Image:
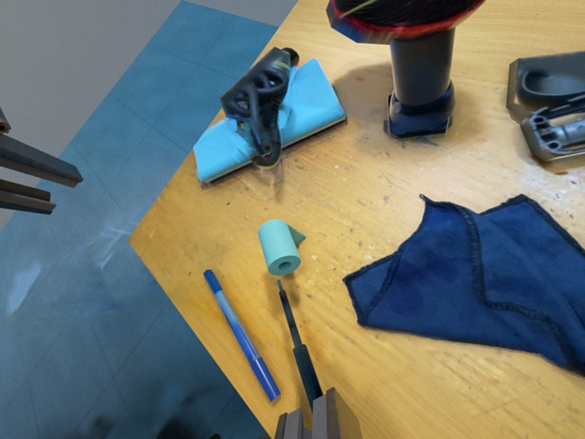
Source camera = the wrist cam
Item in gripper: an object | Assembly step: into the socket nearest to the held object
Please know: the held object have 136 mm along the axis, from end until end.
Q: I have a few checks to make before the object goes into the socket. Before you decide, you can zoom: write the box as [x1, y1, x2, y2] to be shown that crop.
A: [210, 240, 310, 340]
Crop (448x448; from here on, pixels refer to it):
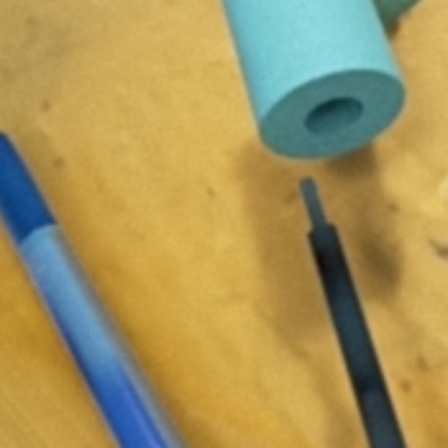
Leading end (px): (306, 181)
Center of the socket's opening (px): (333, 115)
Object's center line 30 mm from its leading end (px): (364, 360)
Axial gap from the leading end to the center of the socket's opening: 4.0 mm
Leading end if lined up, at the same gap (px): (341, 137)
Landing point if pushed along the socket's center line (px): (299, 159)
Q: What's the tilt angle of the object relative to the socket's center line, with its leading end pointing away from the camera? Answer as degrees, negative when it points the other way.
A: 3
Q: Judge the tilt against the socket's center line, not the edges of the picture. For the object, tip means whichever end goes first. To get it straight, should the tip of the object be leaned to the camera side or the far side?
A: Lean it 3° to the camera side.
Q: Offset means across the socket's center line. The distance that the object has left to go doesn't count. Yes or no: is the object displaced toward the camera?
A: No
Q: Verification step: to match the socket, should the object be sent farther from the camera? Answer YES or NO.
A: NO
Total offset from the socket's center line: 11.5 mm
